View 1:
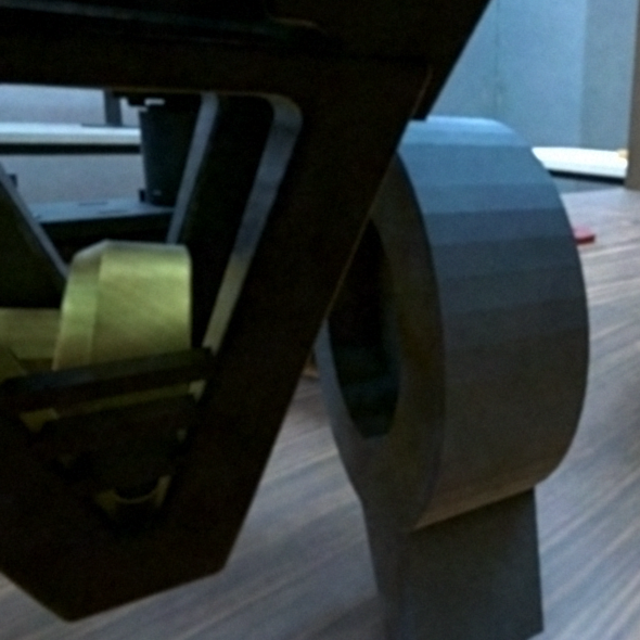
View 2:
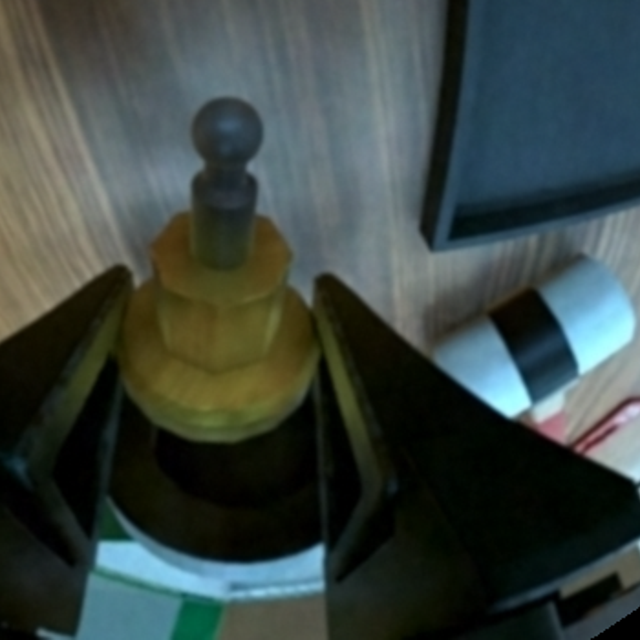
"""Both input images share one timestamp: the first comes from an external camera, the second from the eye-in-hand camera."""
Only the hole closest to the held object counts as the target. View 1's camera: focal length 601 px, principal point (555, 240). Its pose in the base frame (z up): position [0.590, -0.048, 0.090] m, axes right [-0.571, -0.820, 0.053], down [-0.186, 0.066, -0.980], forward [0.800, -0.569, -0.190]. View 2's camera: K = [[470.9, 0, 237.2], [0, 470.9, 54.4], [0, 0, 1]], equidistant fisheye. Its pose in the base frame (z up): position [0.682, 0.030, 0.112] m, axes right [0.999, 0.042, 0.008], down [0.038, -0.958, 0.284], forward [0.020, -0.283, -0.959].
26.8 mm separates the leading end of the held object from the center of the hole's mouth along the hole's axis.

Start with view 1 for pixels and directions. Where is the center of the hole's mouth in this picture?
(356, 319)
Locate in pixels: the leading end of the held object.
(172, 387)
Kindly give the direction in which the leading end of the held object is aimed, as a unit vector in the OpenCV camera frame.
[0.81, 0.08, 0.58]
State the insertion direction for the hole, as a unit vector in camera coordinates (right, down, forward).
[0.82, -0.07, 0.57]
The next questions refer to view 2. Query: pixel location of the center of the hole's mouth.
(239, 431)
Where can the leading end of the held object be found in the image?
(216, 355)
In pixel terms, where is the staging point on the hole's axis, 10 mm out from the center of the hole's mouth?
(241, 412)
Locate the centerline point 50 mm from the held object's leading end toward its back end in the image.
(225, 167)
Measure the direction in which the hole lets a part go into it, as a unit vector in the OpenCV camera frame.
[-0.04, 0.96, 0.28]
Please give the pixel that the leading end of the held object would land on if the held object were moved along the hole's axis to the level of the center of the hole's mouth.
(215, 417)
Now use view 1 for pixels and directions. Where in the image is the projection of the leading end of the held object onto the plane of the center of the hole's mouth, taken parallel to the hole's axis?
(367, 353)
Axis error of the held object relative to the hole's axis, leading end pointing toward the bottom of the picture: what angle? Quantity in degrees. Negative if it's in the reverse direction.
8
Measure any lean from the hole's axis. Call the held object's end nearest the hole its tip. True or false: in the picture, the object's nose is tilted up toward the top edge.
False
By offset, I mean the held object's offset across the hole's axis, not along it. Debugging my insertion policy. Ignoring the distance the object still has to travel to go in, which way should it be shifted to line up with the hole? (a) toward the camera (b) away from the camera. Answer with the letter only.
b
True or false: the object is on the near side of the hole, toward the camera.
True
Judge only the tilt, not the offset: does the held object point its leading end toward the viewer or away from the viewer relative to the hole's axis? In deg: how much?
Away, 3°
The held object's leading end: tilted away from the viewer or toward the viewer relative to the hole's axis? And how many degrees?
Away, 3°
